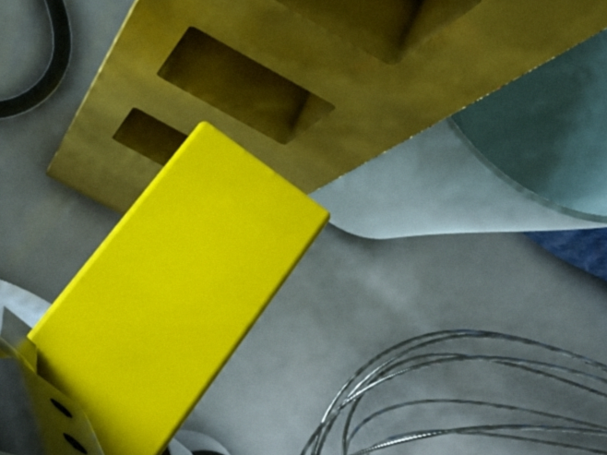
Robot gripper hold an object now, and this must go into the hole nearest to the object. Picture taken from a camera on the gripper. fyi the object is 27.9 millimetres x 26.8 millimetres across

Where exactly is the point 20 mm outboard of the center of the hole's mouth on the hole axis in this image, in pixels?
(193, 186)

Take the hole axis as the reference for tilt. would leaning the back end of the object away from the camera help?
yes

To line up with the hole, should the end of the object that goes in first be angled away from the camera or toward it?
toward

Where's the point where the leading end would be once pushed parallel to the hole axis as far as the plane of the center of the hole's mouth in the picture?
(288, 115)

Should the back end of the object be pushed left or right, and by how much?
Right, 11°

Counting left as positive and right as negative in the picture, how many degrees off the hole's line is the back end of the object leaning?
11°

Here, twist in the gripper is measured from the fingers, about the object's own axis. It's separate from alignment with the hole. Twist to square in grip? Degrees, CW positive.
+14°

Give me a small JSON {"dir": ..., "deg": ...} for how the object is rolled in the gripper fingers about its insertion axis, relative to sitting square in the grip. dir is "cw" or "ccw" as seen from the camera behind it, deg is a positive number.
{"dir": "ccw", "deg": 14}

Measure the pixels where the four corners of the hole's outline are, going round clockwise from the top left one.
(190, 24), (337, 107), (284, 145), (155, 74)

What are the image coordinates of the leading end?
(252, 192)

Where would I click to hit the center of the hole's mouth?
(241, 90)

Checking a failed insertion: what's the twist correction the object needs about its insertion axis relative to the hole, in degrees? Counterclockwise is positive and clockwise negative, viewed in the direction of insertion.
-8°

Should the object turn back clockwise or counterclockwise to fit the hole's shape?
clockwise

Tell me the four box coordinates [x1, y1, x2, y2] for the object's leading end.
[179, 116, 335, 260]

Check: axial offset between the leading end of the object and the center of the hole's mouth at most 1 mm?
No

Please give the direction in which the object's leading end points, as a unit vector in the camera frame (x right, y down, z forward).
[0.57, -0.73, 0.38]

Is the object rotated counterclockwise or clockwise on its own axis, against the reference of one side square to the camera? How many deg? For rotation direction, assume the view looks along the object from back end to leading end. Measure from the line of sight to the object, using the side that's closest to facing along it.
Counterclockwise, 2°
